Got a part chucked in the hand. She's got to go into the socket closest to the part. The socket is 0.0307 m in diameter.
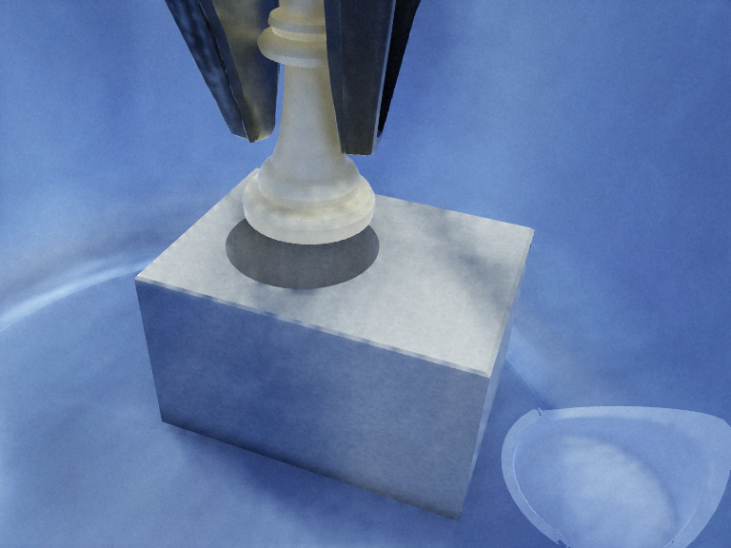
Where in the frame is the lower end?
(309,210)
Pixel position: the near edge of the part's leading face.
(309,245)
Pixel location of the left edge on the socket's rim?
(225,242)
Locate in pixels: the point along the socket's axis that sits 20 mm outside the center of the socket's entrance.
(302,151)
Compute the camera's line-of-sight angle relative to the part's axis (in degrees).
60
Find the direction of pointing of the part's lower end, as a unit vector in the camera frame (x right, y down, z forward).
[-0.05, 0.82, 0.58]
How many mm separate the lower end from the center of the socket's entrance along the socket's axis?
5.7 mm
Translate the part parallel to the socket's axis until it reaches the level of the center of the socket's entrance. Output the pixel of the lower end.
(309,234)
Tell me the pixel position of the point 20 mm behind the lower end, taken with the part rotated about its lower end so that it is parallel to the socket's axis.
(309,115)
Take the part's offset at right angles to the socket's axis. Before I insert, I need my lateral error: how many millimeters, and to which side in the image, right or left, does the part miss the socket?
1.3 mm, right
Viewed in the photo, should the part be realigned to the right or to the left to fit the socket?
Left
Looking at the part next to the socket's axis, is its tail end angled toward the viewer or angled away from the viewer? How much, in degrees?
1° away
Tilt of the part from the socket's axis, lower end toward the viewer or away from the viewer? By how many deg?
1° toward
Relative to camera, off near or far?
Far
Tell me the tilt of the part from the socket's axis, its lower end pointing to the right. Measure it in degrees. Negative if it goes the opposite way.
0
